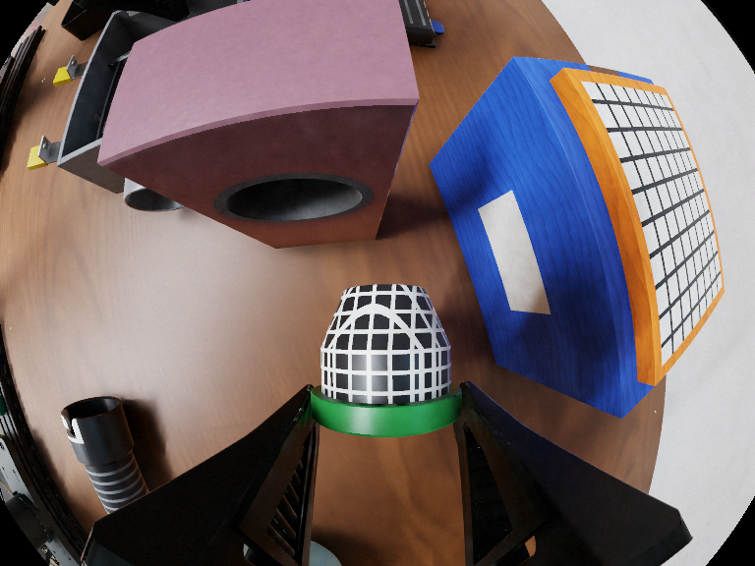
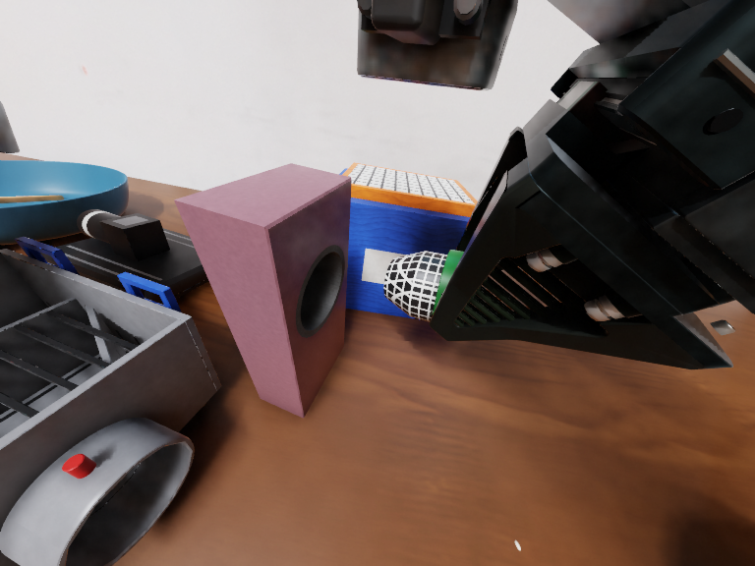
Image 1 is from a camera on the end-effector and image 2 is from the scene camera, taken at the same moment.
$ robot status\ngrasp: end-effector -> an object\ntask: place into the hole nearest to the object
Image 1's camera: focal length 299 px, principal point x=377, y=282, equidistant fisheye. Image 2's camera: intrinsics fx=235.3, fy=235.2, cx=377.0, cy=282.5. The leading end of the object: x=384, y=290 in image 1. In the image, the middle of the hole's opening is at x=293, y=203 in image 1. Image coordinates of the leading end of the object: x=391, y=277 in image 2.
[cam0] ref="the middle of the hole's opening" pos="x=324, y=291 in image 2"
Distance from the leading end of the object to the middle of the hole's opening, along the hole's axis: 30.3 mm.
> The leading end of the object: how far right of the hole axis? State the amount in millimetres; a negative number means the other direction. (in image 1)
27
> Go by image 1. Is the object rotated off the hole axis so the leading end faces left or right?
Right
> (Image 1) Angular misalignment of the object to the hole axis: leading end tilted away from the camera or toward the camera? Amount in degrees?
8.5° away
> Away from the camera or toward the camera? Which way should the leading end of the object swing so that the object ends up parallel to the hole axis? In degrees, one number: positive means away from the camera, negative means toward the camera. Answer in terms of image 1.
-8.5
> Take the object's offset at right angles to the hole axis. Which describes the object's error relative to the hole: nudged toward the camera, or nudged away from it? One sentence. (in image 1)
It's nudged toward the camera.
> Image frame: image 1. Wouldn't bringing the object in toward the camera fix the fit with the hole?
No
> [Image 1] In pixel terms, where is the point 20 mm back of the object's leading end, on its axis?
x=385, y=356
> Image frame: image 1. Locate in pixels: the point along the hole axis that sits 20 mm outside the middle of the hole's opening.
x=296, y=265
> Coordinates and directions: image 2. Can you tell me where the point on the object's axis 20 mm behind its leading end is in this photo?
x=424, y=285
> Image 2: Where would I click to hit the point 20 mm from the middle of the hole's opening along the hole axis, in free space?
x=358, y=302
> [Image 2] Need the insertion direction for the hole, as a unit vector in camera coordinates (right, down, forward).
[-0.94, -0.30, 0.18]
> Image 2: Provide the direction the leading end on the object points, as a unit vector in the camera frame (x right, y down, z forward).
[-0.91, -0.22, 0.34]
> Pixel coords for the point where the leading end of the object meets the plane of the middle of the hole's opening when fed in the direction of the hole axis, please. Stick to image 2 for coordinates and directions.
x=345, y=263
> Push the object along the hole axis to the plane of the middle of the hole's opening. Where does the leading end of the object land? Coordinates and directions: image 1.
x=376, y=194
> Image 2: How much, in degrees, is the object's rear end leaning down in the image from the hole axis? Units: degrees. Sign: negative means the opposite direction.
-3.4
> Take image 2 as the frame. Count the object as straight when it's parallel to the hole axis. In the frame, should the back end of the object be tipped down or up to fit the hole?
down
